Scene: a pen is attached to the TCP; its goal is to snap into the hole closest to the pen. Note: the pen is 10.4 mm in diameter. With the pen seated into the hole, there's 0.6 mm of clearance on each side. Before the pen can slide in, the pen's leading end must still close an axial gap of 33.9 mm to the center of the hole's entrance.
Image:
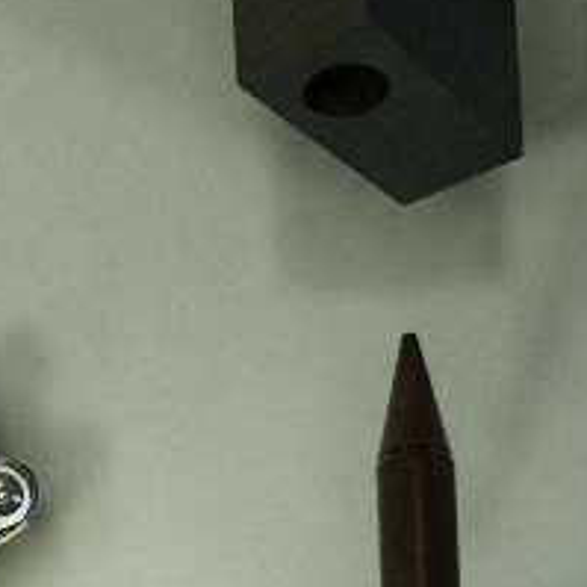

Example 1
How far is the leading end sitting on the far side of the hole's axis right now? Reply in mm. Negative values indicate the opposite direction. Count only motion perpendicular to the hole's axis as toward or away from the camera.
-0.7

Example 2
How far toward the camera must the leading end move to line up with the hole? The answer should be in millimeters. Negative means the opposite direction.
-0.7

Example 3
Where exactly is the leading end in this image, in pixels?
x=409, y=335

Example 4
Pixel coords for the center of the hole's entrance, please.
x=346, y=91

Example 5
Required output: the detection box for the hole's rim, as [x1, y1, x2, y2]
[302, 63, 390, 117]

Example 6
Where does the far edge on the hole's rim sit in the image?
x=348, y=117

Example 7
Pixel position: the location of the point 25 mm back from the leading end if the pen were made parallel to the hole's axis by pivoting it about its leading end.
x=418, y=524

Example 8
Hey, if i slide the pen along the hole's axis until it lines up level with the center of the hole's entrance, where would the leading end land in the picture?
x=396, y=82
